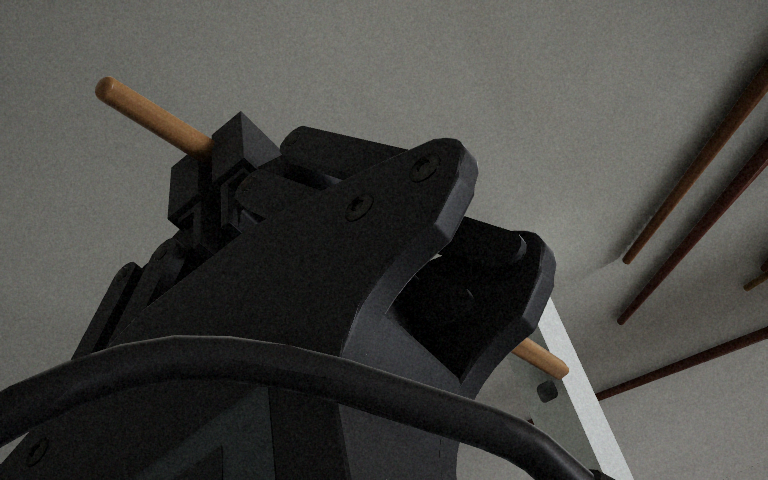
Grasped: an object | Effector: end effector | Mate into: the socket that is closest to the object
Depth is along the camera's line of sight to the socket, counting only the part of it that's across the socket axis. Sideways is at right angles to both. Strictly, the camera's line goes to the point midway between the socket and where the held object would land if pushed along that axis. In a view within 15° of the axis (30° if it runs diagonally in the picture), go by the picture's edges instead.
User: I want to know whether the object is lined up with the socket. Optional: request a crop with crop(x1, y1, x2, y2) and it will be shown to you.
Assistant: crop(500, 320, 610, 430)
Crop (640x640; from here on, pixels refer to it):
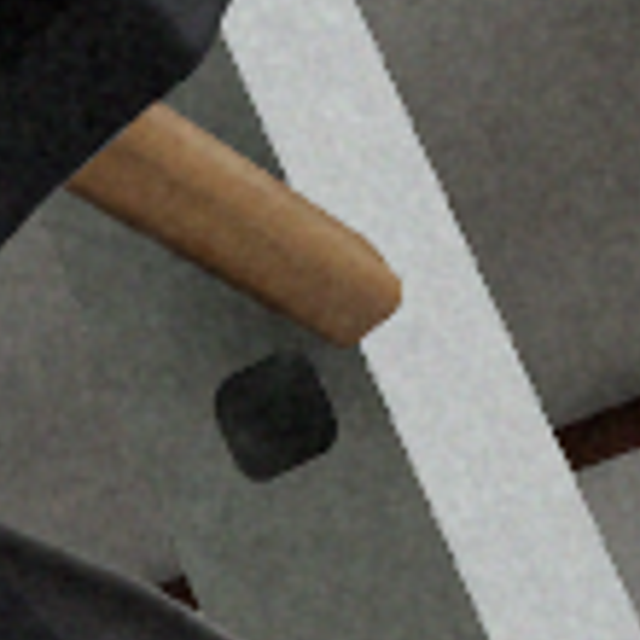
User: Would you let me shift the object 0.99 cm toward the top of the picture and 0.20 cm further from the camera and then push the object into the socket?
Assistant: Not yet. That move goes the wrong way. Turn the object 13 degrees clockwise, as seen from its tail end. Shift the object 0.99 cm toward the bottom of the picture and 0.20 cm further from the camera. Then push it straight in.
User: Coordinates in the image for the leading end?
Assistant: [350, 293]
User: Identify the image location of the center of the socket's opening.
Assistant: [274, 415]
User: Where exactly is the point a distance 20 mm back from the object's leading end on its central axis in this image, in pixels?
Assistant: [249, 230]
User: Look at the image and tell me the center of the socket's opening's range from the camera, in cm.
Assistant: 34.5 cm
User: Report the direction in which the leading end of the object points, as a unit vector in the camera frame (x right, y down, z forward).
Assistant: [0.50, 0.33, 0.80]
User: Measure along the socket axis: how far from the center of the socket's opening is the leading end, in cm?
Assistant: 0.39 cm
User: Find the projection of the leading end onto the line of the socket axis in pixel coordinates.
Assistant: [254, 404]
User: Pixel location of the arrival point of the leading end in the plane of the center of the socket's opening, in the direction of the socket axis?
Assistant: [369, 305]
